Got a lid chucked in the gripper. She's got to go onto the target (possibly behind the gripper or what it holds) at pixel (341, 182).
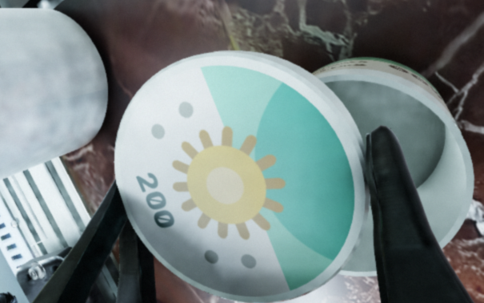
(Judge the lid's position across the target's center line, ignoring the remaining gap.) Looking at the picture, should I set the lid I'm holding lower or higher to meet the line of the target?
lower
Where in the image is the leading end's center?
(237, 173)
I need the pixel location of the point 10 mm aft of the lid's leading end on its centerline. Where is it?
(227, 183)
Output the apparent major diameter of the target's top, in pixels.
236
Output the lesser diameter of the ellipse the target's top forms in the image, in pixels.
201
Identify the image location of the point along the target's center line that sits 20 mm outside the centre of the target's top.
(334, 204)
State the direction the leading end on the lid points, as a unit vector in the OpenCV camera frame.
[0.45, -0.30, 0.84]
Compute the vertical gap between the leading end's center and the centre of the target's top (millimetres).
24
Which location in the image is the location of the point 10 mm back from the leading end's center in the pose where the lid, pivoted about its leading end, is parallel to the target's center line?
(226, 183)
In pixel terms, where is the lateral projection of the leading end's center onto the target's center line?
(332, 209)
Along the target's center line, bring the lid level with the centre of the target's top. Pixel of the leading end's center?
(258, 152)
